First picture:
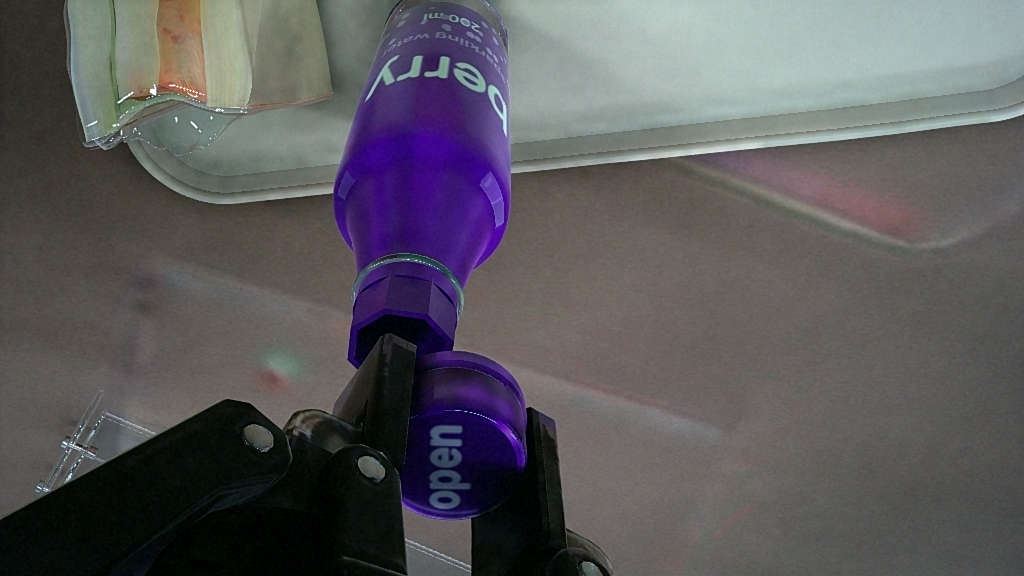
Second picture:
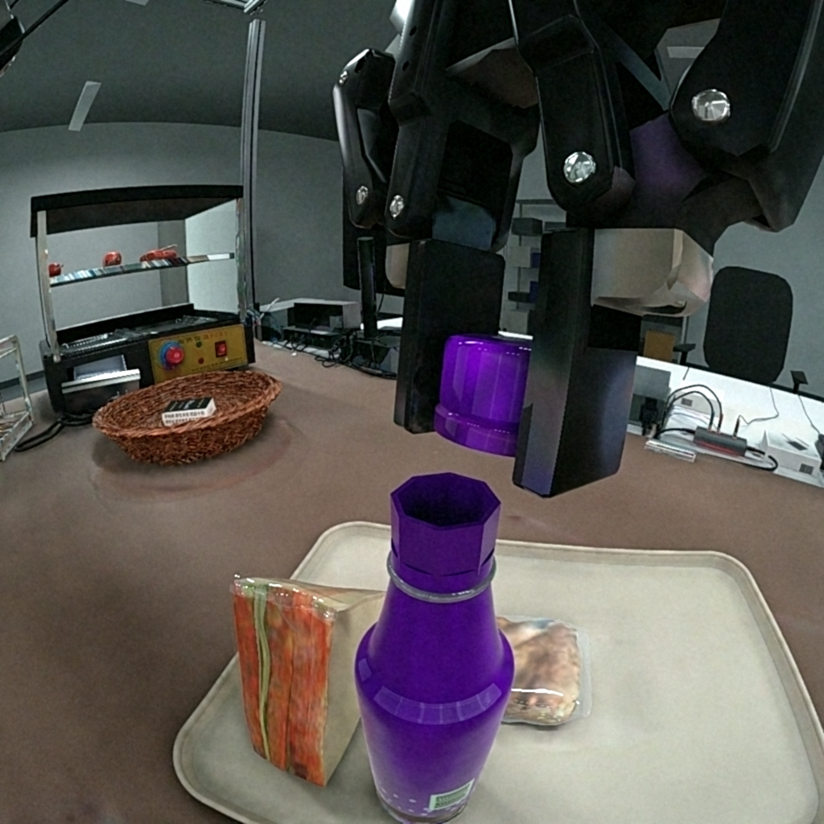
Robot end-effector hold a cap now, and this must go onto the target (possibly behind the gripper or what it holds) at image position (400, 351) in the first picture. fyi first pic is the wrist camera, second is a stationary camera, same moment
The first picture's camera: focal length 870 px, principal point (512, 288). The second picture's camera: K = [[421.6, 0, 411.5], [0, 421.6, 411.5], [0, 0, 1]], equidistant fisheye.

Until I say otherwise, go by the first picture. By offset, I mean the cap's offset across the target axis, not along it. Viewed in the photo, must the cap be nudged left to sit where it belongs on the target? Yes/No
Yes

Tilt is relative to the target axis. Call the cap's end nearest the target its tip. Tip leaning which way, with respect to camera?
Away from the camera.

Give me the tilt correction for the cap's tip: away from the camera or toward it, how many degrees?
Toward the camera, 9.1°
